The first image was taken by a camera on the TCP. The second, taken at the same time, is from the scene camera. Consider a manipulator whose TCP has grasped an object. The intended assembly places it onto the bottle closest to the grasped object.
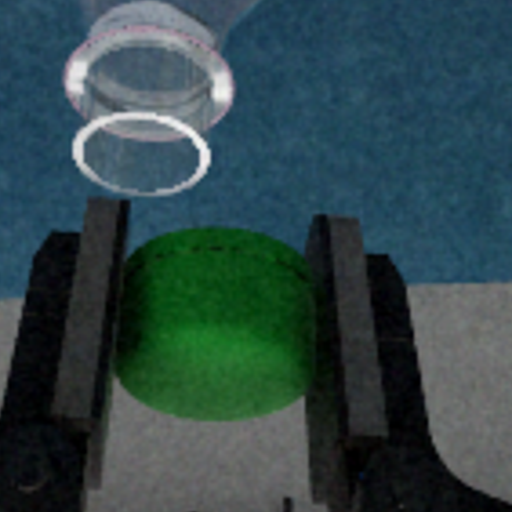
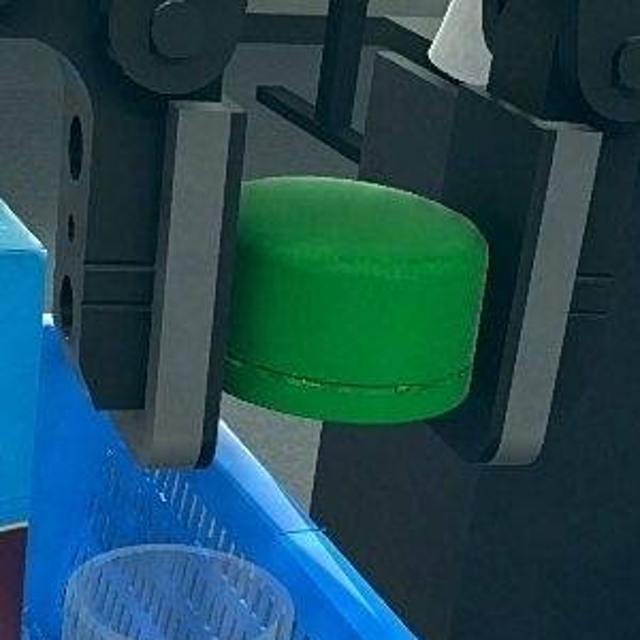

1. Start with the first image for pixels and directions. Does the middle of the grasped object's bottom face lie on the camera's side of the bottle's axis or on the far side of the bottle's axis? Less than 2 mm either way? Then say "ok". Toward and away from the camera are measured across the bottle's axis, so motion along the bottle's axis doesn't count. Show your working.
The first image: leading end at x=217, y=280, bottle at x=141, y=156
The second image: leading end at x=327, y=367, bottle at x=180, y=598
Let g be the gap along the axis, d the offset away from the first image's camera, and s the offset to the right in the first image
s ≈ 14.5 mm
In the first image it looks 18.3 mm out along the axis: 0.8 g + 0.6 d - 0.03 s = 18.3
In the second image it looks 26.2 mm out along the axis: 0.87 g - 0.47 d + 0.15 s = 26.2
Solving: g = 25.9 mm, d = -3.3 mm
Final answer: camera's side
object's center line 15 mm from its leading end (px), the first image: x=214, y=370
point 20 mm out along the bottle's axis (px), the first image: x=130, y=253
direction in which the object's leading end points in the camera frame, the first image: [0.02, -0.69, 0.72]
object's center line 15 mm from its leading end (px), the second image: x=346, y=232
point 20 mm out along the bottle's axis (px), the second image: x=199, y=431
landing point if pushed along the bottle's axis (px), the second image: x=297, y=577
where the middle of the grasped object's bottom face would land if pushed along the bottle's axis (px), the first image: x=222, y=151
